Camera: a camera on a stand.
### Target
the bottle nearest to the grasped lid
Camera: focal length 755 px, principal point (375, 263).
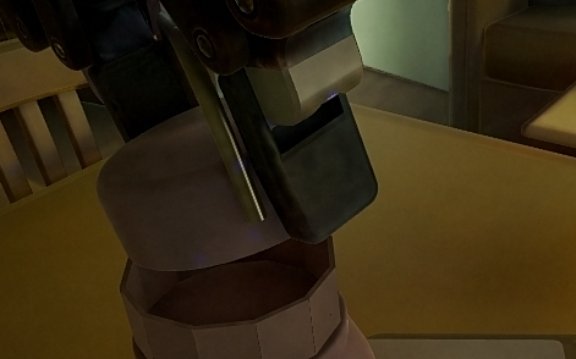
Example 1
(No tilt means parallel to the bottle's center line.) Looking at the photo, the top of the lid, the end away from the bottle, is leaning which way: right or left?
left
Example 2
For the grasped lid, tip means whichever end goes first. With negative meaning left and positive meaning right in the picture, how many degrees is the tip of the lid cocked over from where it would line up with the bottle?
12°
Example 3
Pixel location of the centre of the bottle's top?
(229, 261)
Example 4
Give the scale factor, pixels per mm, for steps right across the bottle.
4.1
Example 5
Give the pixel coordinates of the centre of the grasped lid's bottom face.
(244, 203)
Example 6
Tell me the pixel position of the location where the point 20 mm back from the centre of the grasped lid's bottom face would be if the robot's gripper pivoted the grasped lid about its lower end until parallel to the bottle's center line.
(231, 127)
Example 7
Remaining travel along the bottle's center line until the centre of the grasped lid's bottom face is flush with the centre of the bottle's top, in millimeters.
14 mm
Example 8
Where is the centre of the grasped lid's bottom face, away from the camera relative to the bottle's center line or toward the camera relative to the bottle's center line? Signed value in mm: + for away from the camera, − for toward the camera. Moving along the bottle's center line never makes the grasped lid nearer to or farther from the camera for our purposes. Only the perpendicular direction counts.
+3
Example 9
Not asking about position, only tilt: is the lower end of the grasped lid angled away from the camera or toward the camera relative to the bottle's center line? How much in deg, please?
8° toward
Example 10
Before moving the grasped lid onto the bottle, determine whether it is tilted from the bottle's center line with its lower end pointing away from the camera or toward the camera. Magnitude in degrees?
8° toward
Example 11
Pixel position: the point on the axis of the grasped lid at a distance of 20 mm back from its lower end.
(213, 127)
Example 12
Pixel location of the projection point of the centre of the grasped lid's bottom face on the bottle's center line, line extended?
(220, 213)
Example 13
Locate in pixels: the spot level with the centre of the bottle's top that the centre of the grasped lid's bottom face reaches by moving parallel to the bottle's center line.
(252, 250)
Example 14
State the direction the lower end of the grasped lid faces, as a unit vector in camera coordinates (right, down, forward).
[0.28, 0.83, 0.48]
